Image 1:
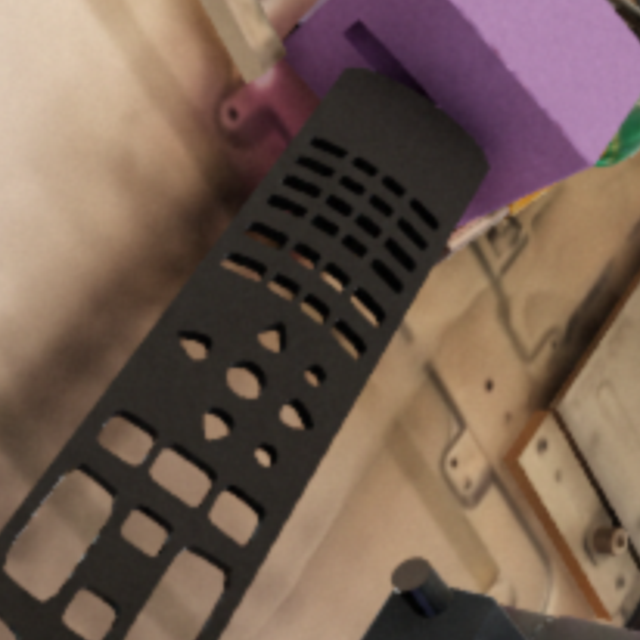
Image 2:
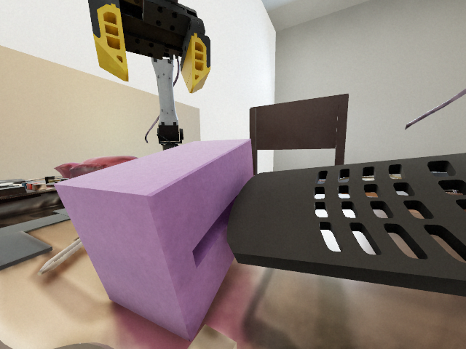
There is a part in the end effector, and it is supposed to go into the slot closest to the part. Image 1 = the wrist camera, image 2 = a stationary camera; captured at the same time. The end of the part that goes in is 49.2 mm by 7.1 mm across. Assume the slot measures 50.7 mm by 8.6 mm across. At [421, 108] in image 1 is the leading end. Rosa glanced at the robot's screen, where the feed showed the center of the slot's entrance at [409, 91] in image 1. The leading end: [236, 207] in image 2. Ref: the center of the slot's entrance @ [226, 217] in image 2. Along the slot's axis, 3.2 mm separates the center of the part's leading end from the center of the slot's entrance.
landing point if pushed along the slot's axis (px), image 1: [427, 102]
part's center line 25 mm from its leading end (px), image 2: [291, 207]

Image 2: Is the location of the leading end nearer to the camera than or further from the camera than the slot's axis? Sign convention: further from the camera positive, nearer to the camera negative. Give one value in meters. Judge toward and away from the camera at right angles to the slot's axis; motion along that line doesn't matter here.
0.0032

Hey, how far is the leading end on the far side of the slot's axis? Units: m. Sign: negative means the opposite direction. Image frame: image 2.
0.0032
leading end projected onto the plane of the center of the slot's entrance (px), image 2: [230, 207]
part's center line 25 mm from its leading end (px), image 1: [388, 160]

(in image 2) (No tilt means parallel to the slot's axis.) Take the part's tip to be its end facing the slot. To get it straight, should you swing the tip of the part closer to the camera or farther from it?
closer

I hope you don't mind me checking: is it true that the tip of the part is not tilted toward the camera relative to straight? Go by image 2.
Yes

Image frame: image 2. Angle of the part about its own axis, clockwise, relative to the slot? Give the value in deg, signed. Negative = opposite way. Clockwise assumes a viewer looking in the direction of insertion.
-14.5

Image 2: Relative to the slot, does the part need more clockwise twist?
Yes.
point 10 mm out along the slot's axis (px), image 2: [246, 220]
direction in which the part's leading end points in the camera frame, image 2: [-0.90, 0.09, 0.43]

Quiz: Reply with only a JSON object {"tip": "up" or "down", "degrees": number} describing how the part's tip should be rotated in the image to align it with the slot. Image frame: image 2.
{"tip": "up", "degrees": 6.7}

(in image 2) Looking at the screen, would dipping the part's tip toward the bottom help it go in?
No
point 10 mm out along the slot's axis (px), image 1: [392, 113]

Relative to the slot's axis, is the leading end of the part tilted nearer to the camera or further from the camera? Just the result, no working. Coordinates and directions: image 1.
further
